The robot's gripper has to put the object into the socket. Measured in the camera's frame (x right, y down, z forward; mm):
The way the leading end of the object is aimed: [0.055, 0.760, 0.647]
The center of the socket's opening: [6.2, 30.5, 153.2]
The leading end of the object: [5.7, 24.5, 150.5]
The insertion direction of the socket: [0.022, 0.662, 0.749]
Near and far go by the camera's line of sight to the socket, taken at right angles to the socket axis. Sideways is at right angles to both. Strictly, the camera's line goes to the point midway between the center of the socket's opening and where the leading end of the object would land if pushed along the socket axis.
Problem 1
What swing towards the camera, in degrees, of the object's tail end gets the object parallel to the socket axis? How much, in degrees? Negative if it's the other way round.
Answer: 8.0
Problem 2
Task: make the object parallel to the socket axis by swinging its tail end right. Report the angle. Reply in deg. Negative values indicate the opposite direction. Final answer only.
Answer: 2.2
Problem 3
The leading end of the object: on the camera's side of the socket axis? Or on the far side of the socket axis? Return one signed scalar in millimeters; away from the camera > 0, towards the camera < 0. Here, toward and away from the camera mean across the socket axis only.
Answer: 2.7
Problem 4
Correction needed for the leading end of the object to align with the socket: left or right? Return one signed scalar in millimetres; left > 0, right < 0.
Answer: -0.5
